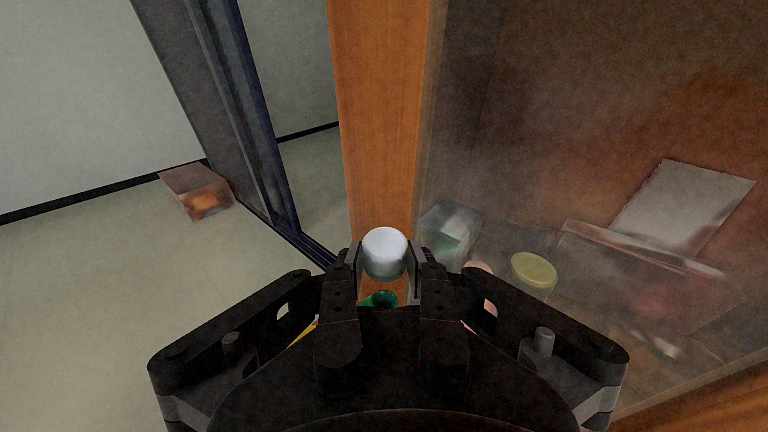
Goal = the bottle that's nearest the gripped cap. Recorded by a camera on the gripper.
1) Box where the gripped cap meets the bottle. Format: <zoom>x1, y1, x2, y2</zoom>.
<zoom>320, 200, 450, 330</zoom>
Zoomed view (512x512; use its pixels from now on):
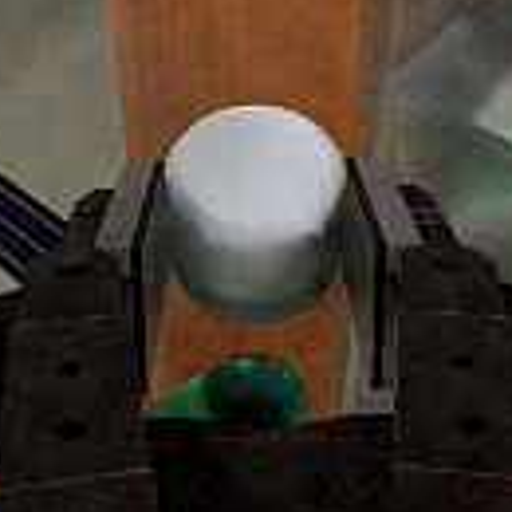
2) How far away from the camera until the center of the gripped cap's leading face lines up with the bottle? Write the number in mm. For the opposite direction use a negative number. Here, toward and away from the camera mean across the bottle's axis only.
-8.1
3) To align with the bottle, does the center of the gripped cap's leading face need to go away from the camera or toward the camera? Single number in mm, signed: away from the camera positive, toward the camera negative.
-8.1
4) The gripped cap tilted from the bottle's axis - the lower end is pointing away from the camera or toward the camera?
Away
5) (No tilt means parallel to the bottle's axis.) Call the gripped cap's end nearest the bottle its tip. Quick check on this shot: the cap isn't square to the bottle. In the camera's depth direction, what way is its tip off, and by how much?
Away from the camera, 6°
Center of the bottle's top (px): [251, 399]
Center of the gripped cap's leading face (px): [254, 248]
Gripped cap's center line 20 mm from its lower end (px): [255, 179]
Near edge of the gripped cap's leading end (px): [254, 325]
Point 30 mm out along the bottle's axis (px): [252, 305]
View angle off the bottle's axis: 32 deg
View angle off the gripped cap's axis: 35 deg
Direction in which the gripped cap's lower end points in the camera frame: [0.00, 0.72, 0.69]
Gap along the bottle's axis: 35.9 mm
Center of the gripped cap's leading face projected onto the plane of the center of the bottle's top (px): [253, 364]
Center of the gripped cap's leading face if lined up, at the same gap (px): [252, 284]
